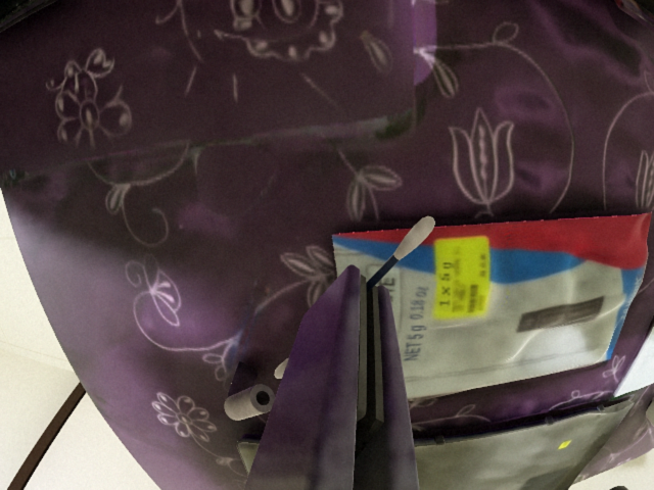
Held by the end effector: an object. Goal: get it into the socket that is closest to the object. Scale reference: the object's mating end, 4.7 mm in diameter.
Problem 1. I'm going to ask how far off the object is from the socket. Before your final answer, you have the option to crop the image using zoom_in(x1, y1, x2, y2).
zoom_in(200, 320, 310, 430)
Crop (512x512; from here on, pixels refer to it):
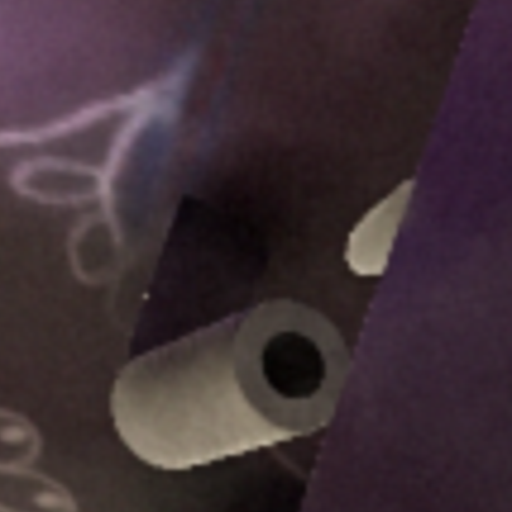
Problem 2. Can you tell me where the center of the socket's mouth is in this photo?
(293, 365)
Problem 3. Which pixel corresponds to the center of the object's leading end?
(357, 263)
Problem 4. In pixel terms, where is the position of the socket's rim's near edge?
(264, 376)
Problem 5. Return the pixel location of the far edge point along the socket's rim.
(321, 353)
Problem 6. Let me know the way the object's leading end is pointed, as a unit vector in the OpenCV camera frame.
[-0.58, 0.70, 0.41]
